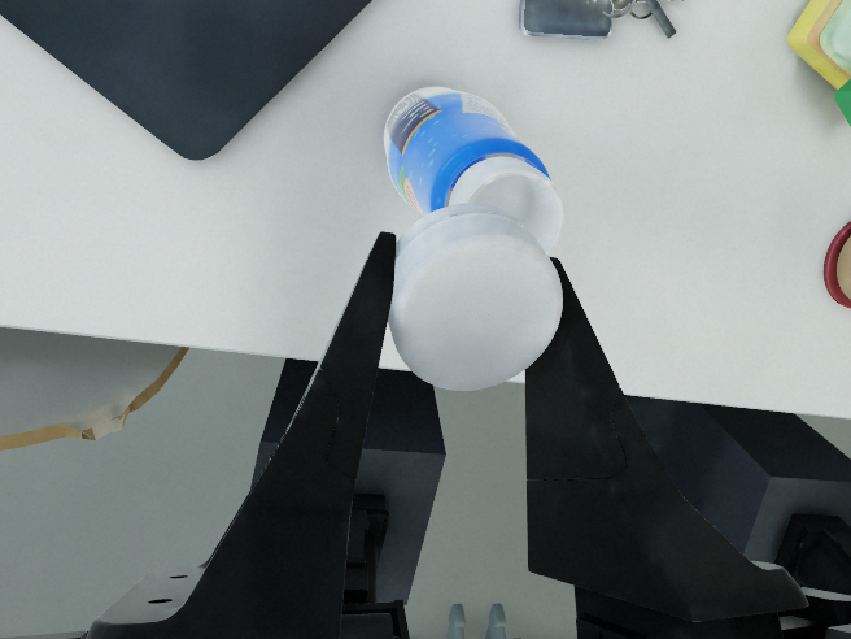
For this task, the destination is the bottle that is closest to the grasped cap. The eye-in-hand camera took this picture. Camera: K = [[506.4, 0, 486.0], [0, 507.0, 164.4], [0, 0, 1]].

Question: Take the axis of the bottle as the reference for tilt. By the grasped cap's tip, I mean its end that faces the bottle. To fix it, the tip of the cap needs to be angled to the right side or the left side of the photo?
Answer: It needs to be angled to the right side.
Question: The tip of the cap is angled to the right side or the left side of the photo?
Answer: It is angled to the left side.
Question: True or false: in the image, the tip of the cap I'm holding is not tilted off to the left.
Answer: False
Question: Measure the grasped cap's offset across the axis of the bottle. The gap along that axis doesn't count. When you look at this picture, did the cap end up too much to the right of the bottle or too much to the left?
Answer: left
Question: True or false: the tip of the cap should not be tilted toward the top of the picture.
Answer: True
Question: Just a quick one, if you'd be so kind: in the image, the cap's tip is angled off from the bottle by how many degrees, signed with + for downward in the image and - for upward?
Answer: -6°
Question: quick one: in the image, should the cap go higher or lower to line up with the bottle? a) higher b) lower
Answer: a
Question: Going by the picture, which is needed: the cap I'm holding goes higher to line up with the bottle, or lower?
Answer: higher
